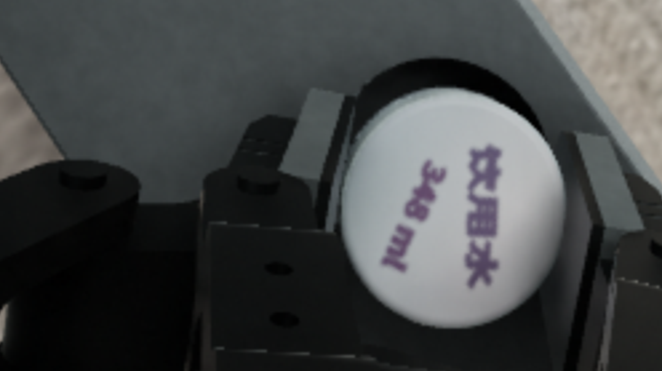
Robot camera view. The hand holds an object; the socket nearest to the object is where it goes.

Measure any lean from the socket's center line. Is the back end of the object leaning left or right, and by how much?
Right, 8°

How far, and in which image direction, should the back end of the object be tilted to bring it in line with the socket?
8° to the left

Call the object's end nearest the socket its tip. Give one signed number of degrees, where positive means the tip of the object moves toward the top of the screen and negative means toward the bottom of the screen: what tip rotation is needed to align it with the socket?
8

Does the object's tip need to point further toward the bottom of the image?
No

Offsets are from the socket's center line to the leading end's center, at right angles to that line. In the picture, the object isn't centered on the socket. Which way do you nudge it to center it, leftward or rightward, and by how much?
Leftward, 1.7 mm

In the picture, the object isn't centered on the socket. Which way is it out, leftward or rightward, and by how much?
Rightward, 1.7 mm

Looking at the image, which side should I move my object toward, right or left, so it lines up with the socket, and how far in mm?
Left, 1.7 mm

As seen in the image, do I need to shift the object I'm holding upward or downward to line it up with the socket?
upward

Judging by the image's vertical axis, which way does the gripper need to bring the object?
Up

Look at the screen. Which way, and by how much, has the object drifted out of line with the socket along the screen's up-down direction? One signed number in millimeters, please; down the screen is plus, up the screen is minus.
+2.1 mm
